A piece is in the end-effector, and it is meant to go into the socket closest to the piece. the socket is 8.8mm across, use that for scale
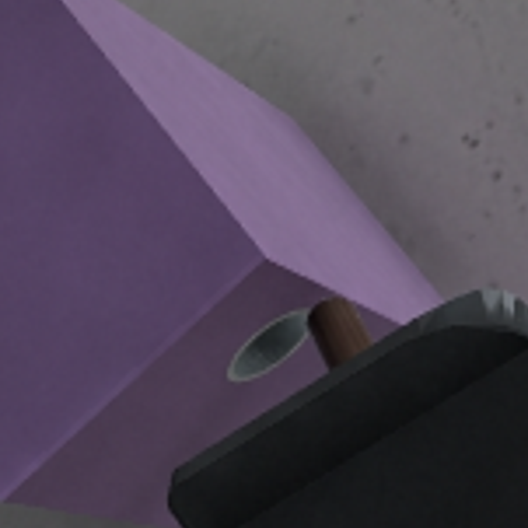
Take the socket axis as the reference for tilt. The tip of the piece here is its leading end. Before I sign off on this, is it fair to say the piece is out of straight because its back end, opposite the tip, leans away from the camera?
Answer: No
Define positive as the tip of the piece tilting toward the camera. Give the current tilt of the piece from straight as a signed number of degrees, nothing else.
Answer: -9
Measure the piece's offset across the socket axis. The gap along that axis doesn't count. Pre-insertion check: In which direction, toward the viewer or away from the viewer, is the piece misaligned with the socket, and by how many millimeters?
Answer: Toward the viewer, 4 mm
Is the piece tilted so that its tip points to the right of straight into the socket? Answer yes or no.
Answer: yes
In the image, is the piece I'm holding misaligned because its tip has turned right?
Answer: Yes
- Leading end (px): [326, 308]
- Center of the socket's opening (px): [271, 345]
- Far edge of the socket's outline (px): [282, 358]
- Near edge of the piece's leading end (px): [319, 297]
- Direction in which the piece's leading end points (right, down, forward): [-0.39, -0.78, 0.49]
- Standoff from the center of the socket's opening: 2 mm
